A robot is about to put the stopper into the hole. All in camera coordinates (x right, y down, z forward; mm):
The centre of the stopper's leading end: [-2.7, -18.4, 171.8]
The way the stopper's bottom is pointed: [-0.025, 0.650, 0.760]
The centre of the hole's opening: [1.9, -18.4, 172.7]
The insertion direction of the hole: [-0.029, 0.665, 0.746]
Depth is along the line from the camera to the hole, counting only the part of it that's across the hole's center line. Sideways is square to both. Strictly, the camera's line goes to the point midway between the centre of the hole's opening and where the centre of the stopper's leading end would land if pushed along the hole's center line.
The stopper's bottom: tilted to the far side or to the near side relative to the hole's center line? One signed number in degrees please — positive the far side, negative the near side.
1

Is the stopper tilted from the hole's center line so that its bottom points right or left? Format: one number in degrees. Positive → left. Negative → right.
0

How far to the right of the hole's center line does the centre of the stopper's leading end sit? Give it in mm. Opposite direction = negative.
-5

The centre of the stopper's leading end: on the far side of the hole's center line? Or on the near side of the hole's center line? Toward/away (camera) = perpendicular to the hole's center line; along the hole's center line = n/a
Near side
